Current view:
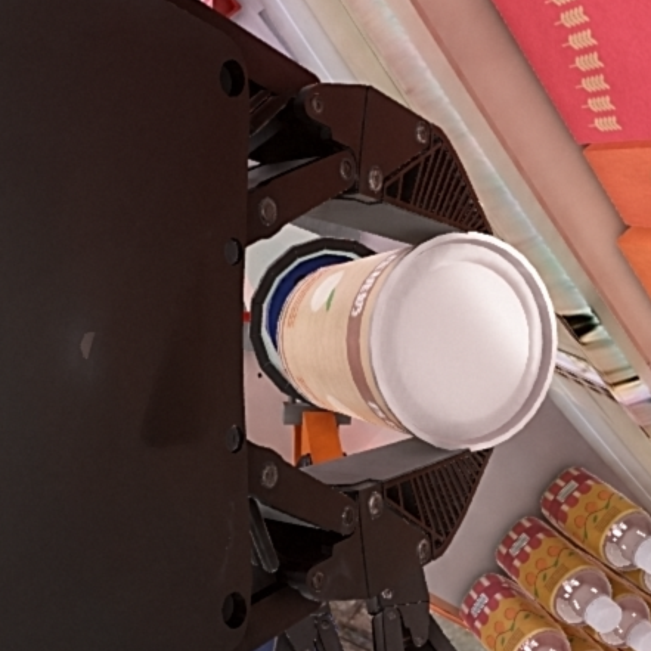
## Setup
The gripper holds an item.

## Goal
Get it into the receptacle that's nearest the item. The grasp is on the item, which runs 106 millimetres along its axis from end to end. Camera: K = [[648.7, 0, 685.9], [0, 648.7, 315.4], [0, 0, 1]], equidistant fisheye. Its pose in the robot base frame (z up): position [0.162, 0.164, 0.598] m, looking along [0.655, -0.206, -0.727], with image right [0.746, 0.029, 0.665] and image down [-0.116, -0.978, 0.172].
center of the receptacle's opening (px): (331, 323)
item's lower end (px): (345, 338)
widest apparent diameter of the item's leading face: 147 px
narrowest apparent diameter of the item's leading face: 132 px
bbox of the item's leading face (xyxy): [276, 264, 409, 411]
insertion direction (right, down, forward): [-0.66, -0.17, 0.73]
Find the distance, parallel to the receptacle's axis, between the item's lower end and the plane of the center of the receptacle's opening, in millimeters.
Unclear at this size: about 10 to 41 mm. A closer look would help.
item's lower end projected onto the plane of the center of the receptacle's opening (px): (332, 324)
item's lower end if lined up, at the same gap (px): (344, 336)
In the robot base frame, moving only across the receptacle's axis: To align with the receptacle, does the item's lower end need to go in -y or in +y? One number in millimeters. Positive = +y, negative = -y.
1
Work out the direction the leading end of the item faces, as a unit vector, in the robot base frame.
[-0.15, -0.17, -0.97]
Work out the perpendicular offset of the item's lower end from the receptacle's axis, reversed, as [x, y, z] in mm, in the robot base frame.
[-0.5, 0.5, 0.0]
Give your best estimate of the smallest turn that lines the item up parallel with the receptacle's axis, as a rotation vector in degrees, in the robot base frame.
[10, -9, 0]
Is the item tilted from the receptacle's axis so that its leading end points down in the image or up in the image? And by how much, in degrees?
down, 10°
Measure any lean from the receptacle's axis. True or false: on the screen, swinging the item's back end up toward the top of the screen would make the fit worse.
True
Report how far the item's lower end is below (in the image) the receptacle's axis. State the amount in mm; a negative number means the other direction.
1
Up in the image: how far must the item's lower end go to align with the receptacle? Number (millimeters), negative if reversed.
1
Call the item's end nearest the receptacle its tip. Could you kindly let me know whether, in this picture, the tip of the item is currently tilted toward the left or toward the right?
The tip is tilted toward the left.
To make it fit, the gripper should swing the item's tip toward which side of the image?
Right
